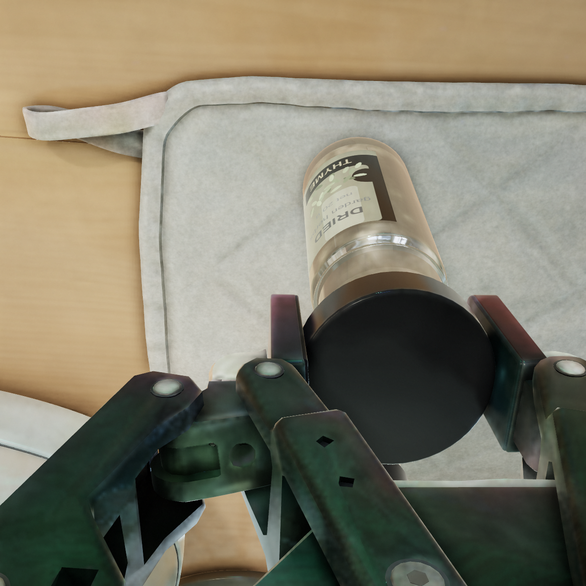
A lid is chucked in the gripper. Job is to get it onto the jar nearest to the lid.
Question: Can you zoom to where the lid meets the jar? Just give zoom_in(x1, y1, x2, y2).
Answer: zoom_in(210, 160, 560, 510)
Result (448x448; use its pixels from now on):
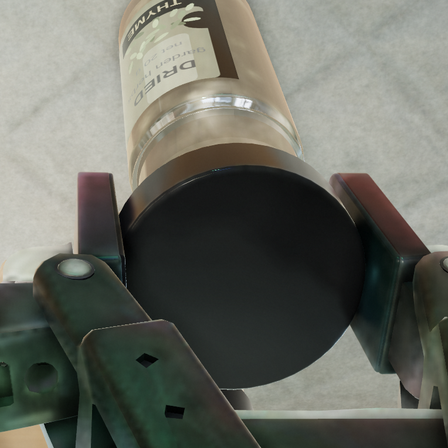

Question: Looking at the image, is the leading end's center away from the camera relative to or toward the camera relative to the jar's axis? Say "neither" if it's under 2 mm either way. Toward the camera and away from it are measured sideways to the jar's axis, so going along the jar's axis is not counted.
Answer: toward

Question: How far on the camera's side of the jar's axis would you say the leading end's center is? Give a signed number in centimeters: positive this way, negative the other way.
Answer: 1.11

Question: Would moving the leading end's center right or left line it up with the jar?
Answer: right

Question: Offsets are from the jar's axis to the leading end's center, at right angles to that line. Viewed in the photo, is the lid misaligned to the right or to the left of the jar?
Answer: Left

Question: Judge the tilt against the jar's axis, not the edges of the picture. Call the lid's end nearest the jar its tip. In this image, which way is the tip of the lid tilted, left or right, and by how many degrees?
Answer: Left, 4 degrees

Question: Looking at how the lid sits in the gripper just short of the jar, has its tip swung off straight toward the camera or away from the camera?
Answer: Its tip has swung 11° away from the camera.

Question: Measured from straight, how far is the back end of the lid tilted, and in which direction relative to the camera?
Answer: 11°, toward the camera

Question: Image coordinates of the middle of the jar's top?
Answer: (224, 208)

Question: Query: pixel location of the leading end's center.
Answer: (229, 255)

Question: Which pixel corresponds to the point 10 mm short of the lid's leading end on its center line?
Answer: (238, 282)

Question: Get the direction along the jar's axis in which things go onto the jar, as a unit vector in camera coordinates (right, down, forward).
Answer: [-0.02, -0.56, 0.83]

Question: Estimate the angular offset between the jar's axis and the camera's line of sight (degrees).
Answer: 37°

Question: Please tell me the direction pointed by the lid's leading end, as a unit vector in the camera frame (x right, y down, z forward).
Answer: [-0.03, -0.37, 0.93]

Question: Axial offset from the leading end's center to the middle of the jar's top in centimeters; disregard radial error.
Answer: 2.84 cm

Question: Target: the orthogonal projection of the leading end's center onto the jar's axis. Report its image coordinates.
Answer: (244, 298)

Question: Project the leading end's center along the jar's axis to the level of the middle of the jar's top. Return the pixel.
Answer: (210, 167)
